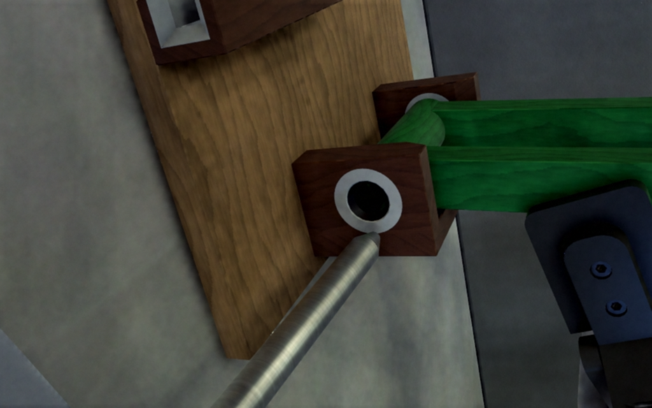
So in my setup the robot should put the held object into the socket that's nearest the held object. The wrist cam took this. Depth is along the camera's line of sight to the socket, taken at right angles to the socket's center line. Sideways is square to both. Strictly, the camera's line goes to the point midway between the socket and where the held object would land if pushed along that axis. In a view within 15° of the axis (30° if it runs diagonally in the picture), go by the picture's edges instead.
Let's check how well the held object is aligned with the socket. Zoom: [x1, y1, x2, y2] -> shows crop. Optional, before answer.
[300, 140, 450, 290]
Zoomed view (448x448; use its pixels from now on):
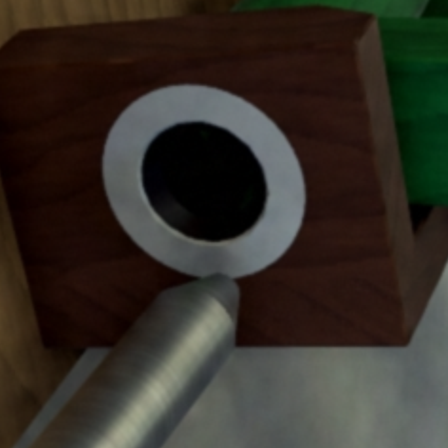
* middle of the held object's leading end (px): (223, 288)
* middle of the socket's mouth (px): (202, 182)
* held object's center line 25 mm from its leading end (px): (114, 424)
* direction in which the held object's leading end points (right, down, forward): [0.45, -0.44, 0.78]

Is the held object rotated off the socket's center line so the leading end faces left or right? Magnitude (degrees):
right, 3 degrees
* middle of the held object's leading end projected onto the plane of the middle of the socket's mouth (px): (233, 273)
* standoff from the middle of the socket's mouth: 3.2 mm
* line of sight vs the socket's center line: 33 degrees

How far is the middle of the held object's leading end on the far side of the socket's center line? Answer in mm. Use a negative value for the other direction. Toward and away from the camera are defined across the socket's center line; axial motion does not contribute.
+6.6

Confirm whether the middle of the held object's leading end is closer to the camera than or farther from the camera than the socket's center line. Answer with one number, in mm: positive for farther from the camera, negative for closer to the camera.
+6.6
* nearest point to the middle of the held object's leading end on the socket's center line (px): (192, 196)

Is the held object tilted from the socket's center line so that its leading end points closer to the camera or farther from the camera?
closer

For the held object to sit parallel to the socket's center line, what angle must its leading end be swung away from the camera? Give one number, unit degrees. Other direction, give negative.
+3
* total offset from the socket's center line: 10.1 mm
